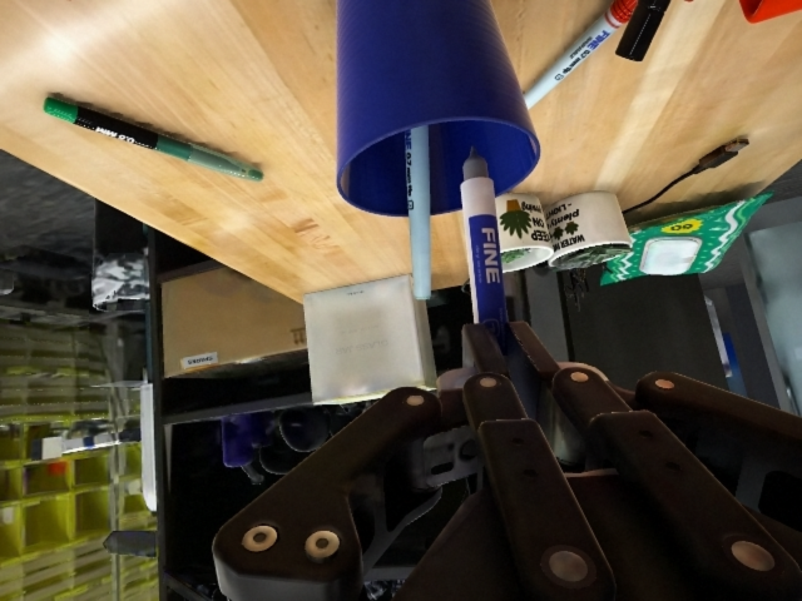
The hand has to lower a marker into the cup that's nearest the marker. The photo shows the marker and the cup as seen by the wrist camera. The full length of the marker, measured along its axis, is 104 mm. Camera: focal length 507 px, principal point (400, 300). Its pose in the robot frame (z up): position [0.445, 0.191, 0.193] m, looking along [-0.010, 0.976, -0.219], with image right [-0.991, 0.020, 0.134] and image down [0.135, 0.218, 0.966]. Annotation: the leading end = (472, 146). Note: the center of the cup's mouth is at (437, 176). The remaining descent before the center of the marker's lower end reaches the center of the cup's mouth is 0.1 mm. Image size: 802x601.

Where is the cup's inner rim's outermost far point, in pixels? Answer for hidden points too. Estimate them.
(446, 212)
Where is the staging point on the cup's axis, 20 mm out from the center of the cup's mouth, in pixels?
(445, 223)
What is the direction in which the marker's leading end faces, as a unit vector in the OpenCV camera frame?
[-0.06, -0.98, 0.21]
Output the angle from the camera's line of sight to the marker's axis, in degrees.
61.6 deg
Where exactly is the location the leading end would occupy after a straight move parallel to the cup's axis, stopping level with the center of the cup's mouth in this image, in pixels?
(472, 146)
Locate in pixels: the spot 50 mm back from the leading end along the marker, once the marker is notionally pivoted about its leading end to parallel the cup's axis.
(497, 277)
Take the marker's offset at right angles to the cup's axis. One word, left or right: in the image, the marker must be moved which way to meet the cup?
left
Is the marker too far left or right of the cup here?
right
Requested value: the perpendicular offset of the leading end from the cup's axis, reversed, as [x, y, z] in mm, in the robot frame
[11.8, 21.0, 0.0]
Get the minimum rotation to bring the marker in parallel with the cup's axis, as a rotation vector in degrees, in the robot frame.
[0, -4, 0]
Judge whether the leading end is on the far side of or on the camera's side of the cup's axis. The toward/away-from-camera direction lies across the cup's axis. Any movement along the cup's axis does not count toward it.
Camera's side
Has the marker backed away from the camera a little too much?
No
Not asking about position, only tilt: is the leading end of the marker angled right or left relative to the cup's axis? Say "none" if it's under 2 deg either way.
Right
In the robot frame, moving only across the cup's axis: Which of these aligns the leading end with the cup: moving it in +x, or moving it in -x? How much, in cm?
+x, 1.2 cm
